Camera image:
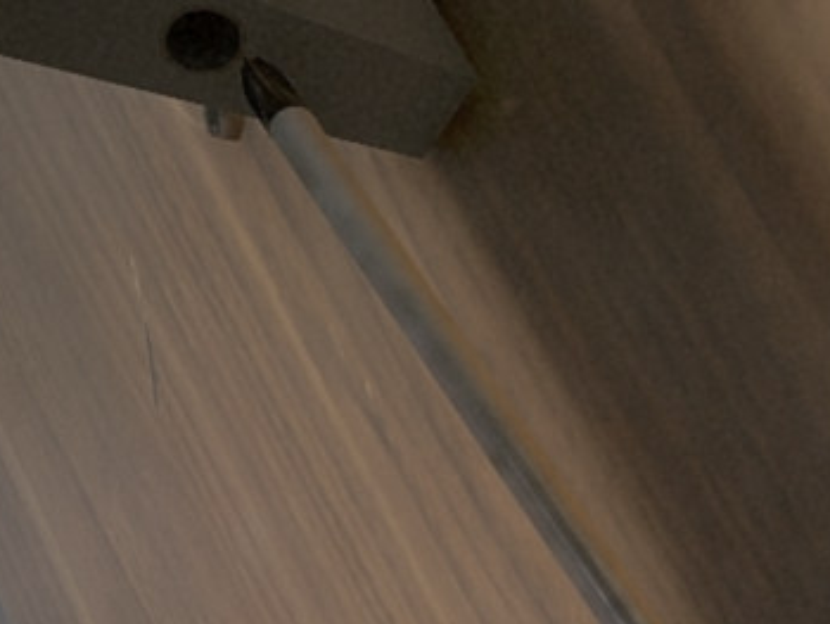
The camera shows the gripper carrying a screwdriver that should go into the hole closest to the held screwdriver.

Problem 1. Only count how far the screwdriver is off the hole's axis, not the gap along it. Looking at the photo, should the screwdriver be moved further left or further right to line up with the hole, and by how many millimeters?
Further left, 4 mm

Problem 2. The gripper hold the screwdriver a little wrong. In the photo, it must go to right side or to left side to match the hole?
Left side

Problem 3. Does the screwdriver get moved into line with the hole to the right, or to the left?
left

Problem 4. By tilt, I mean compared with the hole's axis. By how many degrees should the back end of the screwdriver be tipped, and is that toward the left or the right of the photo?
4°, toward the left.

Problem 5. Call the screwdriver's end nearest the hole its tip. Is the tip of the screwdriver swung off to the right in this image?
No.

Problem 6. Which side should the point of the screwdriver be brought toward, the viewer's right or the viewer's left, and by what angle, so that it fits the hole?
The viewer's right, 4°
